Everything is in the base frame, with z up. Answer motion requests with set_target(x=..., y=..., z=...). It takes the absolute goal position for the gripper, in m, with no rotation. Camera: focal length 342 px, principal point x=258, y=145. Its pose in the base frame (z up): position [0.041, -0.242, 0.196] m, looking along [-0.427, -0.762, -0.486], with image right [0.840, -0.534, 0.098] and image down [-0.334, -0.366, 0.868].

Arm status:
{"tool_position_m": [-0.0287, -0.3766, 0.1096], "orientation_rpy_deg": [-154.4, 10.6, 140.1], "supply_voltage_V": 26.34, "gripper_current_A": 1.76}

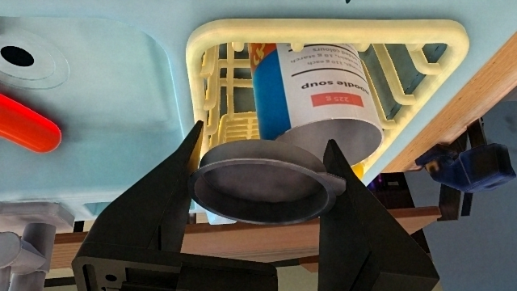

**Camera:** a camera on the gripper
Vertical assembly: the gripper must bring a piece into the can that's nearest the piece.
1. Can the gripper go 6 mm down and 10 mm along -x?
set_target(x=-0.0387, y=-0.3766, z=0.1036)

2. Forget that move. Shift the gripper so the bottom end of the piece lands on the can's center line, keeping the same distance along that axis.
set_target(x=-0.0061, y=-0.4011, z=0.1096)
